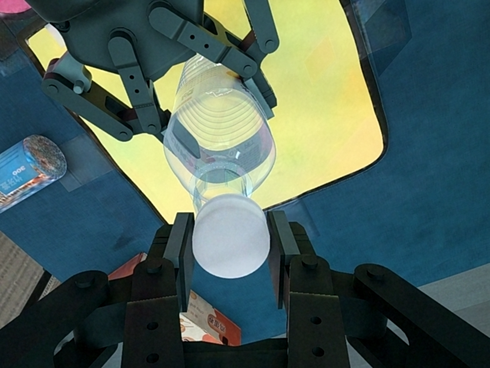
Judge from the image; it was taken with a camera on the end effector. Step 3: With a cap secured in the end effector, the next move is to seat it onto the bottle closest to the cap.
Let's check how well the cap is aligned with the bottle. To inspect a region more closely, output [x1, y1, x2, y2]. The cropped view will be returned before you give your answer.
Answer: [160, 160, 290, 290]
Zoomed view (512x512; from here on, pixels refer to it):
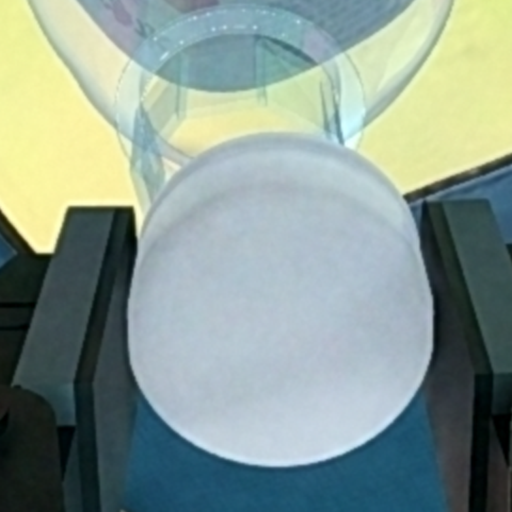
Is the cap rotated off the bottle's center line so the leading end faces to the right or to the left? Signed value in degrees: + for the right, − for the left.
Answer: 0
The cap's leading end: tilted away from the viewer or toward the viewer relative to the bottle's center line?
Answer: away
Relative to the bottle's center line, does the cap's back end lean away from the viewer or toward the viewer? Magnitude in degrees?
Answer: toward, 14°
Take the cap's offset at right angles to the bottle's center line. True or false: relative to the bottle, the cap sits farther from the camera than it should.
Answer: True
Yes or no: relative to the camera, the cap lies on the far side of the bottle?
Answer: Yes
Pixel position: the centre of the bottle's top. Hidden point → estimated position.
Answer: (242,189)
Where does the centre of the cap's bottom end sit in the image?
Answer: (278,264)
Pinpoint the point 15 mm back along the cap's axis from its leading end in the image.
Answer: (281,327)
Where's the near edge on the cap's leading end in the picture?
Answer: (277,130)
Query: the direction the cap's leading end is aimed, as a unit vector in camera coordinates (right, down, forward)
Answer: [-0.05, -0.32, 0.95]
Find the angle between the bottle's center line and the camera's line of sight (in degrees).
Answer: 37°
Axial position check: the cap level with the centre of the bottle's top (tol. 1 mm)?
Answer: no
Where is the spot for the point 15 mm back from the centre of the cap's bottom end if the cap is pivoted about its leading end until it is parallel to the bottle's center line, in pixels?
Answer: (281,357)
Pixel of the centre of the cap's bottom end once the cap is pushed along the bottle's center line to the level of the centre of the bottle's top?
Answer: (276,201)
